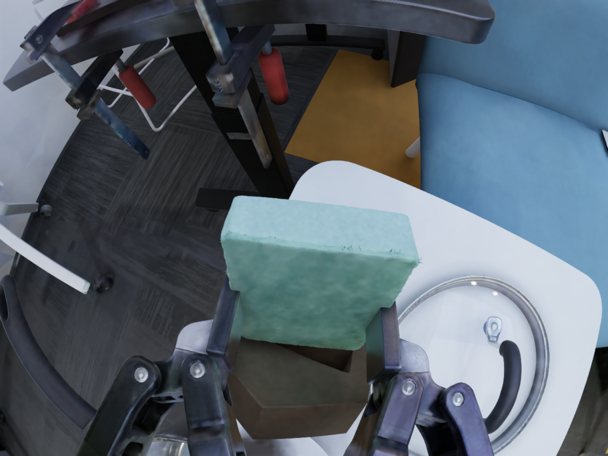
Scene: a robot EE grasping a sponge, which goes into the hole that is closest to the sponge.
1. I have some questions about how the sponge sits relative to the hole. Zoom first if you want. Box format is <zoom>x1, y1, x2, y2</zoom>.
<zoom>70, 106, 420, 456</zoom>
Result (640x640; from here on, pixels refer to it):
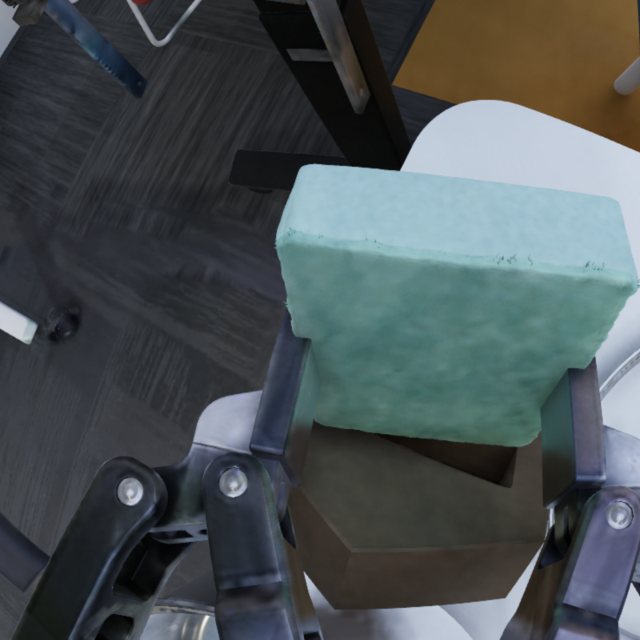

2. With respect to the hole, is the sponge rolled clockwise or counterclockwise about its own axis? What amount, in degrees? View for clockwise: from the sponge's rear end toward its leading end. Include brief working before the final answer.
Across its leading end, its midline runs from (326, 402) to (520, 420)
Matched to the hole, that would run from (336, 376) to (515, 448)
So it's rolled about 18° counterclockwise
Answer: counterclockwise, 18°

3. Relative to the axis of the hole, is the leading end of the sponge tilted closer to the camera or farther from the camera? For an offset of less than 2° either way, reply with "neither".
farther

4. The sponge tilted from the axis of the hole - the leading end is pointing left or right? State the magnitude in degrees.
right, 2°

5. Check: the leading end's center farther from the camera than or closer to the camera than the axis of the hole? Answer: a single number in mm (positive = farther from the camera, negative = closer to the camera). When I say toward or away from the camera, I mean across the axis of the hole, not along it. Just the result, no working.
-4.6

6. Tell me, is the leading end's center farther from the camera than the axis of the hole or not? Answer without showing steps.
no
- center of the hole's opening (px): (418, 430)
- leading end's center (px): (424, 413)
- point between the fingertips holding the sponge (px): (440, 320)
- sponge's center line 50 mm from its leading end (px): (443, 322)
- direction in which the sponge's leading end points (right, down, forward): [-0.09, 0.68, 0.72]
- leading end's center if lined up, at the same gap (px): (427, 404)
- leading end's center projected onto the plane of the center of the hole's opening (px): (415, 439)
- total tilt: 29°
